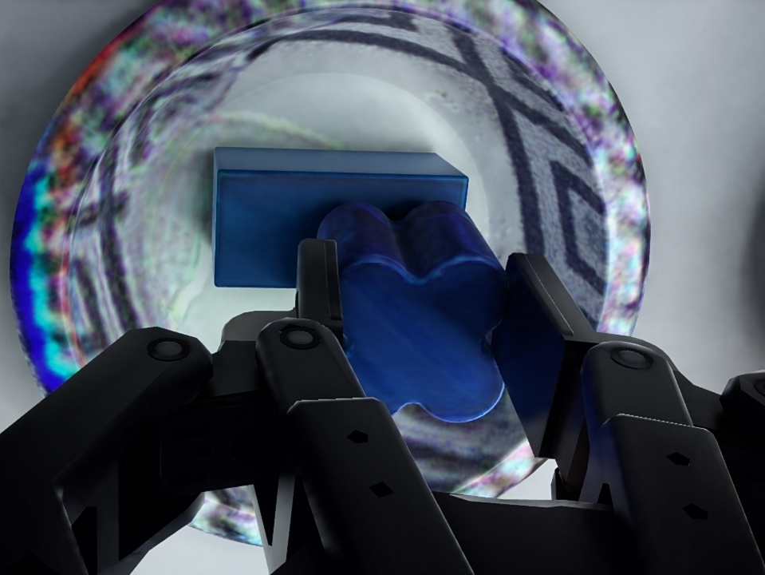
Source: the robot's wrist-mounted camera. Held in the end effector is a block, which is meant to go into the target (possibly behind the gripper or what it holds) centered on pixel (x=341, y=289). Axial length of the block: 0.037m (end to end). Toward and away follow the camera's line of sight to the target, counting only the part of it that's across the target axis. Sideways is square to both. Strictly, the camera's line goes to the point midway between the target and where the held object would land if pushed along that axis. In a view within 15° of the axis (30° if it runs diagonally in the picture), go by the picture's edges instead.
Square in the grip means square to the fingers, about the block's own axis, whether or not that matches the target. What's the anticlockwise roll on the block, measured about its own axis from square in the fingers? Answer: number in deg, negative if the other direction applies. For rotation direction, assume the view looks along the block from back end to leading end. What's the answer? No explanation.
6
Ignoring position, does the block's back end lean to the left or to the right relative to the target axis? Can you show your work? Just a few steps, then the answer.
Leading end at (393, 275)
30 mm back along its center line: (411, 330)
If it were straight, that would be at (426, 324)
The difference has a component of 16.2 px to the left
At about 5.03 px/mm, that's 16.2 / 5.03 = 3.2 mm
Its back end leans asin(3.2 / 30) = 6° that way, so its leading end points to the right
So: Left
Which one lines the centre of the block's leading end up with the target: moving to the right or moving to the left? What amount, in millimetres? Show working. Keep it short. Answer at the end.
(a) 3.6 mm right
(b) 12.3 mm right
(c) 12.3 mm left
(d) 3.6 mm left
Leading end at (393, 275), target at (341, 289)
Gap along the axis ≈ 2.7 mm
Pushed straight in, it lands at (391, 271)
Its miss has a component of 52.7 px to the right
Scale that way ≈ 4.27 px/mm
Offset = 52.7 / 4.27 = 12.3 mm
So: c
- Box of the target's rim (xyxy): [66, 6, 605, 517]
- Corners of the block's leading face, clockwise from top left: (316, 201), (476, 198), (467, 344), (316, 346)
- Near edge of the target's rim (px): (201, 47)
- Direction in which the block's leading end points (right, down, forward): [0.03, -0.38, 0.92]
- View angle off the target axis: 22°
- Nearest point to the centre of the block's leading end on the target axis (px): (342, 293)
